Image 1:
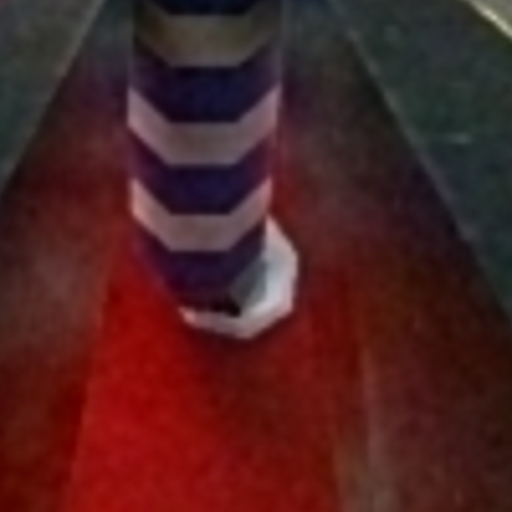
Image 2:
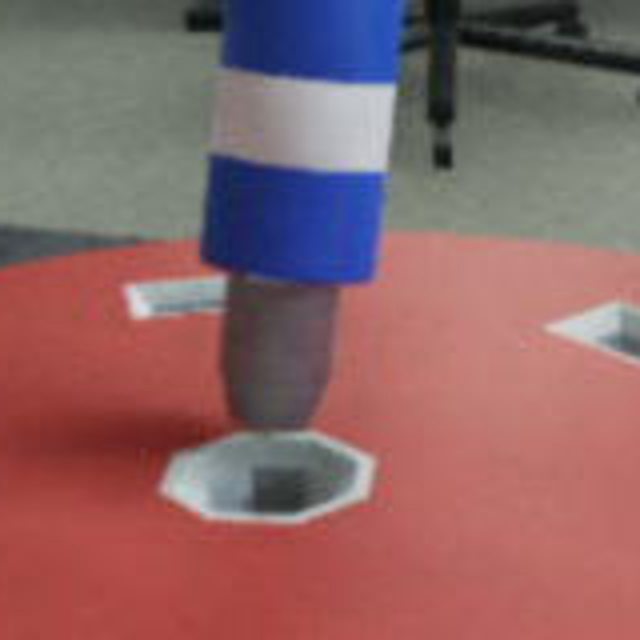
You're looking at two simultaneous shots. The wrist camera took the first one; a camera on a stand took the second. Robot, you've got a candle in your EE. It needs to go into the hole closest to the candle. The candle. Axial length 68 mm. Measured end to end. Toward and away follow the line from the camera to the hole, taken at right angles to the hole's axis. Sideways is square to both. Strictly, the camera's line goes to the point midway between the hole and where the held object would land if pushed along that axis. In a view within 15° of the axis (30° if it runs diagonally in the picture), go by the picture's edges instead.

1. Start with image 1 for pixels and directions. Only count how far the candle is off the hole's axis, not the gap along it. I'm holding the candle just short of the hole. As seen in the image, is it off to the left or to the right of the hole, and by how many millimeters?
To the left, 1.7 mm
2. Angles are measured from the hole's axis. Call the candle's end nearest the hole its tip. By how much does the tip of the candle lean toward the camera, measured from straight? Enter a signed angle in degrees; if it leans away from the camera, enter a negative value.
-7°
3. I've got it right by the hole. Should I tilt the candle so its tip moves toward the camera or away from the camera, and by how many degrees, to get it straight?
Tip toward the camera, 7°
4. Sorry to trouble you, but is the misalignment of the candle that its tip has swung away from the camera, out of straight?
Yes
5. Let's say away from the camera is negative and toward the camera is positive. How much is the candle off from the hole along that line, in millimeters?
+4.6 mm
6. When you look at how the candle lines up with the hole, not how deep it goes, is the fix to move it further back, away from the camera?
Yes
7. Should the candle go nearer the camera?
No
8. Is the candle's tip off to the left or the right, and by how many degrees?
The right, 13°
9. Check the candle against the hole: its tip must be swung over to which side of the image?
Left
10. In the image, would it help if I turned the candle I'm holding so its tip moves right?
No
